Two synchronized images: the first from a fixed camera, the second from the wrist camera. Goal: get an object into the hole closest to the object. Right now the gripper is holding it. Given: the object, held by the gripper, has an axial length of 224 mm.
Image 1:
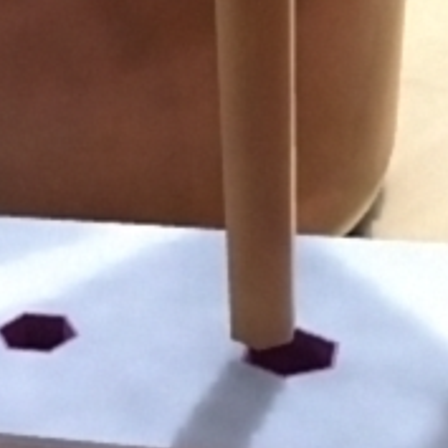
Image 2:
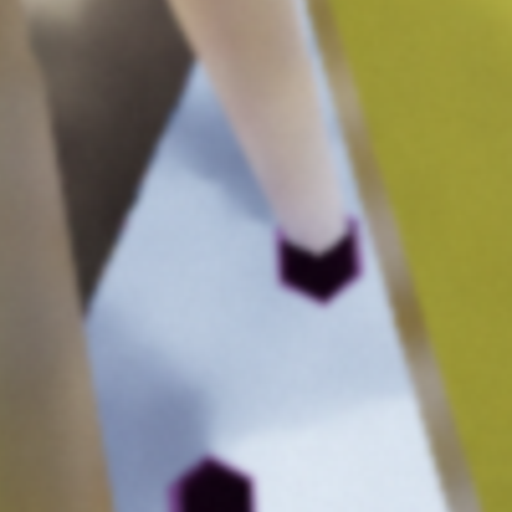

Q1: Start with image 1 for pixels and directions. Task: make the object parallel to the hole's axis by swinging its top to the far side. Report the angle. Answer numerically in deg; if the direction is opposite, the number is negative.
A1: 3.7
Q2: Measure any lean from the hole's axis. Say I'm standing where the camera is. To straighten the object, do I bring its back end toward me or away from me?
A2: Away
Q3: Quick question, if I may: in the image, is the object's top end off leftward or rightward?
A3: It is off 2.8° leftward.
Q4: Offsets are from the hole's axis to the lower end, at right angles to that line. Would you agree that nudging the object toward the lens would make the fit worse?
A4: Yes
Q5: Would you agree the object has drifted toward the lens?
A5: Yes
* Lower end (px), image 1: (263, 330)
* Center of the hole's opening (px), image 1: (290, 352)
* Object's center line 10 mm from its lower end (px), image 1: (260, 206)
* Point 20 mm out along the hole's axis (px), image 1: (302, 88)
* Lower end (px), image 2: (315, 219)
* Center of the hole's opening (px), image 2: (319, 252)
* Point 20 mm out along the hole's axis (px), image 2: (320, 241)
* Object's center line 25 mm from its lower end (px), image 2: (299, 174)
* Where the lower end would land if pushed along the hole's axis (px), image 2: (315, 221)
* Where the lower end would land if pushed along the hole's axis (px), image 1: (262, 358)
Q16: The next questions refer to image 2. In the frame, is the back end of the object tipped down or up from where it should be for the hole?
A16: up
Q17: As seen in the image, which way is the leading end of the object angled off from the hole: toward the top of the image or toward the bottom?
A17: bottom
